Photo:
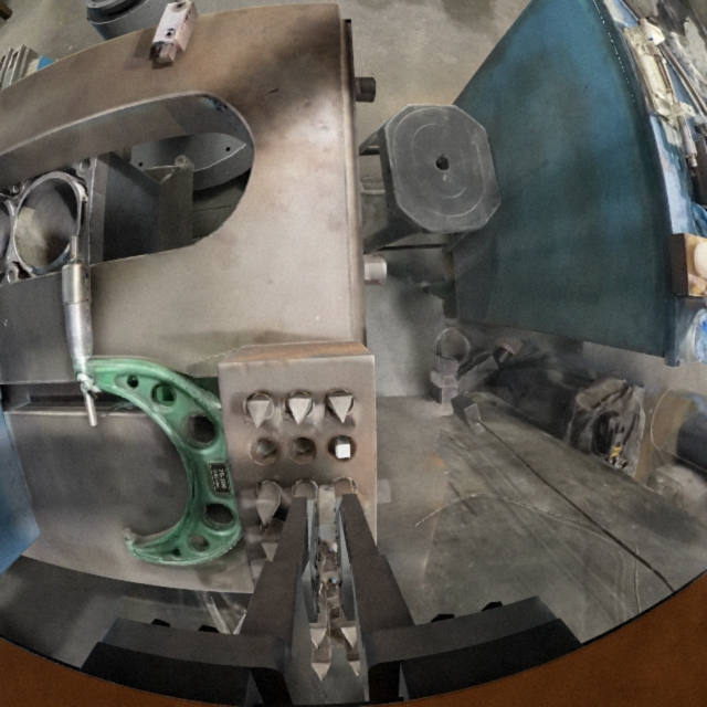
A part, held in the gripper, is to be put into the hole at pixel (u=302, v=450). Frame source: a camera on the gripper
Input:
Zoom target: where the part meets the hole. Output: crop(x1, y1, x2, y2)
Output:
crop(230, 410, 390, 570)
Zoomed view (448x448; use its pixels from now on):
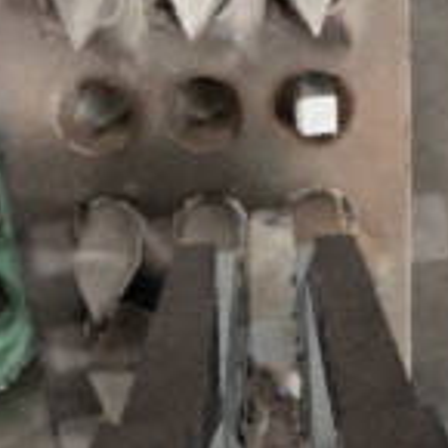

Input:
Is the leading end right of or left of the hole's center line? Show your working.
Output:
Leading end at x=269, y=230, hole at x=202, y=113
Gap along the axis ≈ 28.6 mm
Pushed straight in, it lands at x=265, y=137
Its miss has a component of 63.5 px right
Scale that way ≈ 6.52 px/mm
Offset = 63.5 / 6.52 = 9.7 mm
Answer: right

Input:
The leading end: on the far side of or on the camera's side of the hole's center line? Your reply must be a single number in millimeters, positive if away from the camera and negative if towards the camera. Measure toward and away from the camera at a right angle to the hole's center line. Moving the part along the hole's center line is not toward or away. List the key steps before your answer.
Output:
Leading end at x=269, y=230, hole at x=202, y=113
Gap along the axis ≈ 28.6 mm
Pushed straight in, it lands at x=265, y=137
Its miss has a component of 21.0 px away from the camera
Scale that way ≈ 5.86 px/mm
Offset = 21.0 / 5.86 = 3.6 mm
Answer: 3.6

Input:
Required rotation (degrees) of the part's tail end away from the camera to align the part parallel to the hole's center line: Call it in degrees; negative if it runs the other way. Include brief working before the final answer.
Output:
Leading end at x=269, y=230
20 mm back along its center line: x=271, y=307
If it were straight, that would be at x=273, y=318
The difference has a component of 10.8 px towards the camera
At about 7.15 px/mm, that's 10.8 / 7.15 = 1.5 mm
Its tail end leans asin(1.5 / 20) = 4° that way, so its leading end points away from the camera
Answer: 4

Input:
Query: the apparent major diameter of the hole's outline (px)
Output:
78

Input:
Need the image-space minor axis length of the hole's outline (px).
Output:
70

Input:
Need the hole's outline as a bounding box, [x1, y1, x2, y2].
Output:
[164, 77, 241, 148]

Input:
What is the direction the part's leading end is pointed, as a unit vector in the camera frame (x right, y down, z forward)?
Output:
[-0.08, -0.08, 0.99]

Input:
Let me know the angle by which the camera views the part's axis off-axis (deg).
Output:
26

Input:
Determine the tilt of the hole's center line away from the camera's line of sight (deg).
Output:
24

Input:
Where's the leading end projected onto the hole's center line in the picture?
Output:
x=193, y=203
